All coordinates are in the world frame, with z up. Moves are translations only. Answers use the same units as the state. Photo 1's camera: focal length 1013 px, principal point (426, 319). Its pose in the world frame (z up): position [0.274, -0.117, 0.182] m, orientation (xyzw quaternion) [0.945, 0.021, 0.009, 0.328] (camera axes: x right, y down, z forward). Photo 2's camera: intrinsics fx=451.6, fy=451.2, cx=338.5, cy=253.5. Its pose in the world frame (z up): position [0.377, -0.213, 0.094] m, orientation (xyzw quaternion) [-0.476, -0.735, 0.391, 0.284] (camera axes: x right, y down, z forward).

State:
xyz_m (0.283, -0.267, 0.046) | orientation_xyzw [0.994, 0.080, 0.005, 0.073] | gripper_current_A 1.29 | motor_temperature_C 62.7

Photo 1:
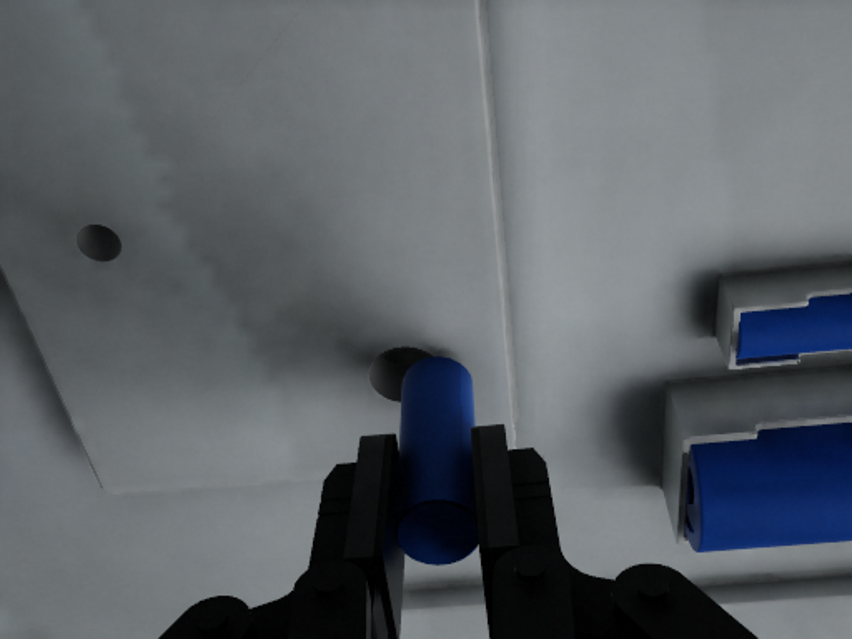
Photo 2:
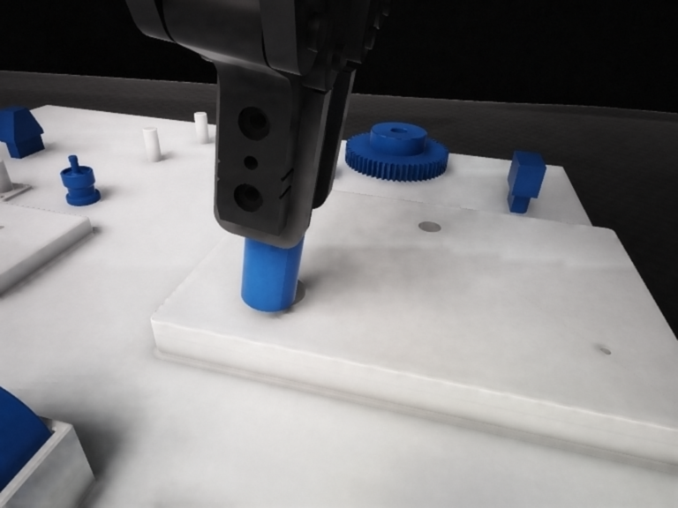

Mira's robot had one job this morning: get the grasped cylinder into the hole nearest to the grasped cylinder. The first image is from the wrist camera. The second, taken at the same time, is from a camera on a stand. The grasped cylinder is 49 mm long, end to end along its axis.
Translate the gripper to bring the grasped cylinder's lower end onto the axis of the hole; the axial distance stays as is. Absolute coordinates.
(0.276, -0.267, 0.046)

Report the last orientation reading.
[0.994, 0.080, 0.005, 0.073]
